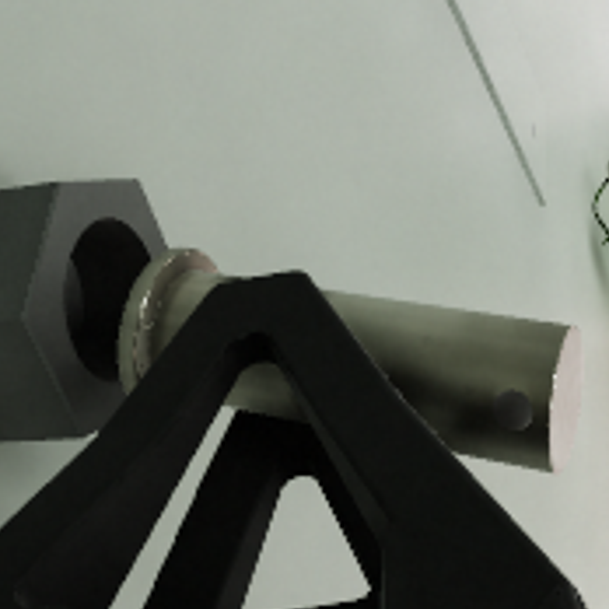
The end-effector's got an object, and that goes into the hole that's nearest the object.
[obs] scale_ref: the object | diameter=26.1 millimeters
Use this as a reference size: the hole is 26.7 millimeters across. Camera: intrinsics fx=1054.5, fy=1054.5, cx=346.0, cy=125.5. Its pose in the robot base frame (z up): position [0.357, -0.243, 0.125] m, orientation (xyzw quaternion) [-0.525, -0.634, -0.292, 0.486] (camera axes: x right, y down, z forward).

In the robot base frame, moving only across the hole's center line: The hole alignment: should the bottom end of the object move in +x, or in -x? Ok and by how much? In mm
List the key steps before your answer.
Move down in the image ≈ -5.4 mm, along [0.99, 0.17, 0.00]
Move away from the camera ≈ 1.4 mm, along [-0.17, 0.99, 0.00]
x: -5.4 × 0.99 + 1.4 × -0.17 = -5.6 mm
So: -x, 5.6 mm

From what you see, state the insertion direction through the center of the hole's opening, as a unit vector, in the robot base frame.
[0.00, 0.00, -1.00]

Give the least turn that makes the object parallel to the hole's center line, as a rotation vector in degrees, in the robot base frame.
[0, -12, 0]

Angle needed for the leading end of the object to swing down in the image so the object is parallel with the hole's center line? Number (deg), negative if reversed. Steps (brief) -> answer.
Leading end at (166, 329)
50 mm back along its center line: (469, 381)
If it were straight, that would be at (472, 303)
The difference has a component of 77.1 px down in the image
At about 7.31 px/mm, that's 77.1 / 7.31 = 10.5 mm
Its rear end leans asin(10.5 / 50) = 12° that way, so its leading end points up in the image
So: 12
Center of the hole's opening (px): (114, 299)
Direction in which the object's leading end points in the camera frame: [-0.91, -0.07, 0.41]
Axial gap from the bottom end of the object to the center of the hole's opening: 10.3 mm
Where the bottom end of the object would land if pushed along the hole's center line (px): (111, 333)
